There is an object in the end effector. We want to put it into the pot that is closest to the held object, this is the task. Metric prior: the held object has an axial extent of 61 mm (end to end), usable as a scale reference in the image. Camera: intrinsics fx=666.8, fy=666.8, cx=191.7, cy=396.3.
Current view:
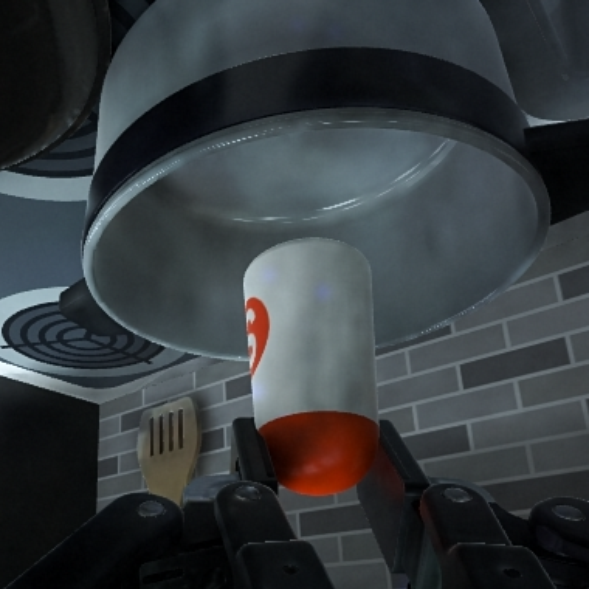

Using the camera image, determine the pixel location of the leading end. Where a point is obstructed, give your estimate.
(305, 271)
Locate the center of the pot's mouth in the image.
(305, 279)
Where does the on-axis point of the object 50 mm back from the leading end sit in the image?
(317, 448)
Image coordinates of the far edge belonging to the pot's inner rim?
(312, 358)
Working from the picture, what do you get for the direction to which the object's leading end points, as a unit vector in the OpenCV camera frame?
[0.01, -0.91, 0.40]
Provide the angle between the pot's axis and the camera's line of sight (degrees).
61°
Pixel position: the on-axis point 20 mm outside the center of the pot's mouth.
(311, 344)
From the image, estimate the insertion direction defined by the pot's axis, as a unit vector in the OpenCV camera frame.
[-0.02, -0.94, 0.33]
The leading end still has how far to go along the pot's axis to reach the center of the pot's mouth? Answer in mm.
2 mm
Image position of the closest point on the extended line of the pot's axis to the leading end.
(306, 287)
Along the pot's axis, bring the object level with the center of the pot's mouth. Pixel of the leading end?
(305, 263)
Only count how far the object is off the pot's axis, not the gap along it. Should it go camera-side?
No.
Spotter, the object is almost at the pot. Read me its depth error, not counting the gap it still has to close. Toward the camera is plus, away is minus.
+9 mm
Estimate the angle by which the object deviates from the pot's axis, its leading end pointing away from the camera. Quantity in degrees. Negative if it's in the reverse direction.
+5
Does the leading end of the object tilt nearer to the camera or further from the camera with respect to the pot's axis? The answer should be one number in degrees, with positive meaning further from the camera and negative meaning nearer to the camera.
+5
